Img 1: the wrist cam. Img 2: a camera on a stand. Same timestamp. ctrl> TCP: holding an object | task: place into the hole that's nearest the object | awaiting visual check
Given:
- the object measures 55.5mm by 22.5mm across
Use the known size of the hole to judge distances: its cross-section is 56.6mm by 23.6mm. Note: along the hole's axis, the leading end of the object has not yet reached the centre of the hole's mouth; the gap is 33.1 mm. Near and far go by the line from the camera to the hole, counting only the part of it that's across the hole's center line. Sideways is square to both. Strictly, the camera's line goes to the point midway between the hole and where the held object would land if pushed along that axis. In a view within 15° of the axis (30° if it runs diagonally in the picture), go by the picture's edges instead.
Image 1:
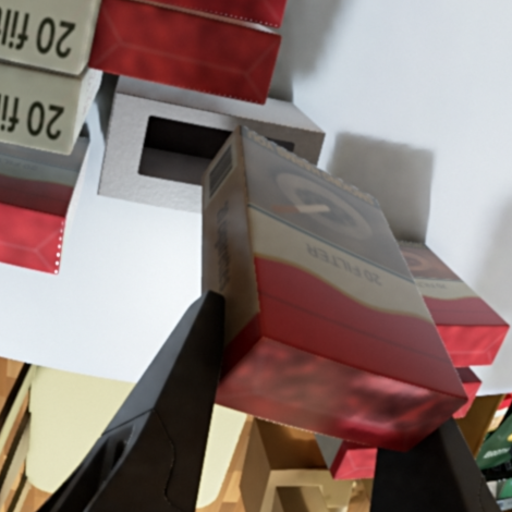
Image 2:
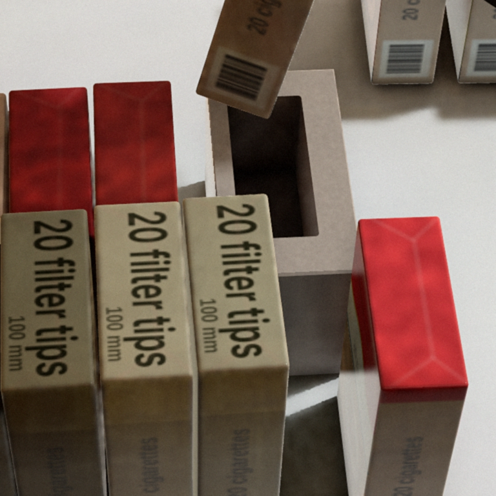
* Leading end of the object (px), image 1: (291, 188)
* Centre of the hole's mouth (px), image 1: (217, 159)
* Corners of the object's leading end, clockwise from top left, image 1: (238, 122), (376, 198), (337, 244), (200, 176)
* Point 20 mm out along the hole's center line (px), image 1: (224, 177)
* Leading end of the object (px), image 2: (254, 41)
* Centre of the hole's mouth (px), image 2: (271, 165)
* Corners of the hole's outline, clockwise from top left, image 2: (226, 98), (301, 95), (319, 236), (239, 239)
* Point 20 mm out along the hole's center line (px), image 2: (273, 120)
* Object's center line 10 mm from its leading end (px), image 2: (262, 18)
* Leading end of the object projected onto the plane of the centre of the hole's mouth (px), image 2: (251, 116)
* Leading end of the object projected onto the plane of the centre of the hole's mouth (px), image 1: (270, 157)
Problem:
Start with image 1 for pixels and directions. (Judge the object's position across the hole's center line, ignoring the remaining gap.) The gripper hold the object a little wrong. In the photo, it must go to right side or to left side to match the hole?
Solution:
Left side
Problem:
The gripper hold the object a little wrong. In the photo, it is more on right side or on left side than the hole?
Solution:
Right side
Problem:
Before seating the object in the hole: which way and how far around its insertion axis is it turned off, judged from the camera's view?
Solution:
clockwise 18°
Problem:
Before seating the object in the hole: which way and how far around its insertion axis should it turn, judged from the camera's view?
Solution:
counterclockwise 18°
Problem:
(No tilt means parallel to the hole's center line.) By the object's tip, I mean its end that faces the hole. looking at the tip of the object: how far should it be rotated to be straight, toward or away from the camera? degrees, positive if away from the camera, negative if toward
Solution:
+7°
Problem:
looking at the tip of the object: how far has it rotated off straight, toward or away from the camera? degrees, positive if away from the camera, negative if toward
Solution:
-7°
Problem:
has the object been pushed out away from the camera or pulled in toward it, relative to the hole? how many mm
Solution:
pushed out away from the camera, 9.2 mm
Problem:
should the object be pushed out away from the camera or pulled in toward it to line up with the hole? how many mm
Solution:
pulled in toward the camera, 9.2 mm
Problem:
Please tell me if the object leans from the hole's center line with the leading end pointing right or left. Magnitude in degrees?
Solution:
10° right
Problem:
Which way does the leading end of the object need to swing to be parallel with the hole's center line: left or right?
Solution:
Left
